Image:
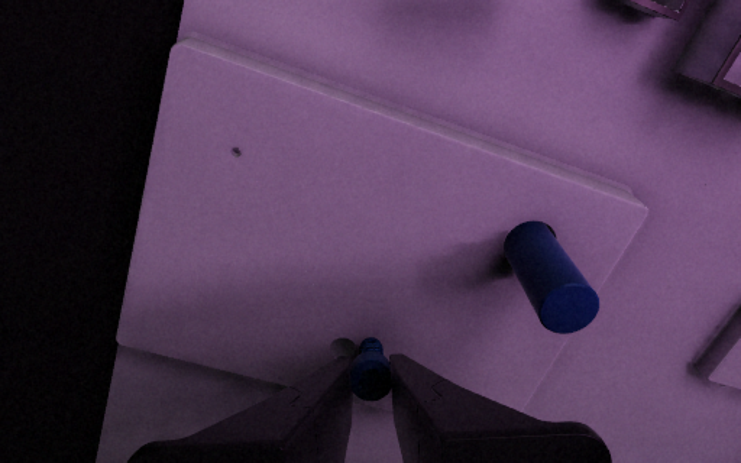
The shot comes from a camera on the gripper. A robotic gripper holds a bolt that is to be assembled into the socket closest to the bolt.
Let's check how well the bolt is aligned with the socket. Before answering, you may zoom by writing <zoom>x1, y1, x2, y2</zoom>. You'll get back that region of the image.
<zoom>290, 300, 440, 450</zoom>
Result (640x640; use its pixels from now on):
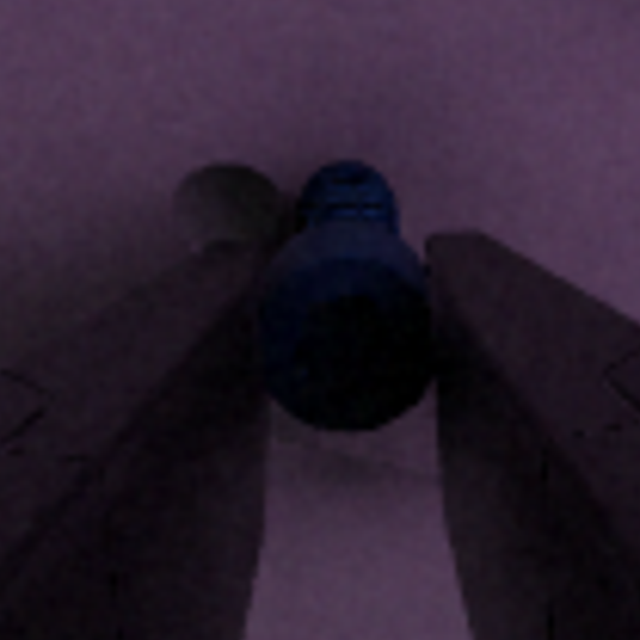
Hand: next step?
Swing the bolt's tail end 19.4° away from the camera, pivoting on its leading end. Move the bolt 9.9 mm left and 2.2 mm away from the camera. Then slide it straight in.
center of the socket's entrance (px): (225, 208)
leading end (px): (346, 210)
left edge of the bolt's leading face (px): (295, 211)
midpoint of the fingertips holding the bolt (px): (364, 281)
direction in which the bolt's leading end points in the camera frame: [-0.01, -0.12, 0.99]
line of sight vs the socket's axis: 38.7°
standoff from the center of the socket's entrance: 3.2 mm
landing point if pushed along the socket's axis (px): (345, 185)
